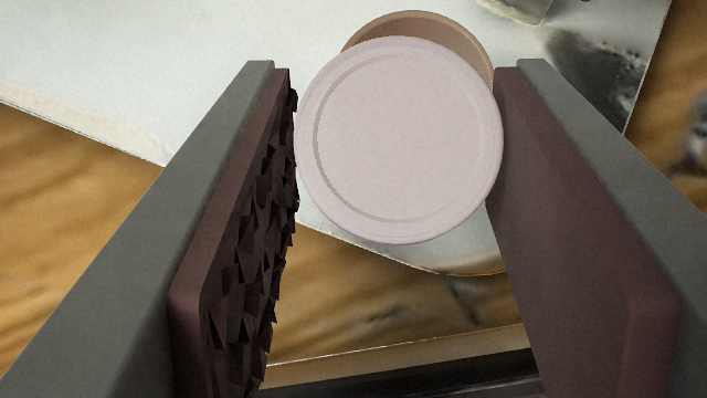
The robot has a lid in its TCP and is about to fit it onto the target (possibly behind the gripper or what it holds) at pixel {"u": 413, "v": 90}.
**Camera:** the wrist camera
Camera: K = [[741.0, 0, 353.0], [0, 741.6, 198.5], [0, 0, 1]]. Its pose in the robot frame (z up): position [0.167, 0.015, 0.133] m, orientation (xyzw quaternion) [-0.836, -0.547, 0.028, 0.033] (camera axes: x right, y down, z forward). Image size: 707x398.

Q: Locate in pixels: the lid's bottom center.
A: [396, 145]

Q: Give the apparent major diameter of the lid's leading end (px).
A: 200 px

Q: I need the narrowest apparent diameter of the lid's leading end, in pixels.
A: 197 px

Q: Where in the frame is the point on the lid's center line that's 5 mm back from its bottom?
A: [398, 138]

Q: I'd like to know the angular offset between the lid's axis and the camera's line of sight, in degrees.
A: 9.1°

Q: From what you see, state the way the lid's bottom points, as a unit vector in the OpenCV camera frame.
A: [0.01, 0.08, 1.00]

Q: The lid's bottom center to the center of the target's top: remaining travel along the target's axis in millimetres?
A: Can't tell exactly when looking along the axis: probably 1 to 12 mm. A side view would settle it.

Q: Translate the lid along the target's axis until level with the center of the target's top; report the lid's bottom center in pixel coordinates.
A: [394, 153]

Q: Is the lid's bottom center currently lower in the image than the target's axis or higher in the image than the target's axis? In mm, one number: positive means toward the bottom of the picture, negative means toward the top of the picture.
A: 8.1

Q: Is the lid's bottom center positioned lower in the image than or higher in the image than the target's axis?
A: lower

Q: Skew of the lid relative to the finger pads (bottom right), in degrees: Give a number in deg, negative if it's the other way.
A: -0.7

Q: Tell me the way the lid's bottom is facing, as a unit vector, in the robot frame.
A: [0.00, 0.00, -1.00]

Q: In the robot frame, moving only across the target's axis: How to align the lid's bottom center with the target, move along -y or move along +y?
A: +y

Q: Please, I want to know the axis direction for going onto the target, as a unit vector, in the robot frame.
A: [0.00, 0.00, -1.00]

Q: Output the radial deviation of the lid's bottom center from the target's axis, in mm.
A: 8.5 mm
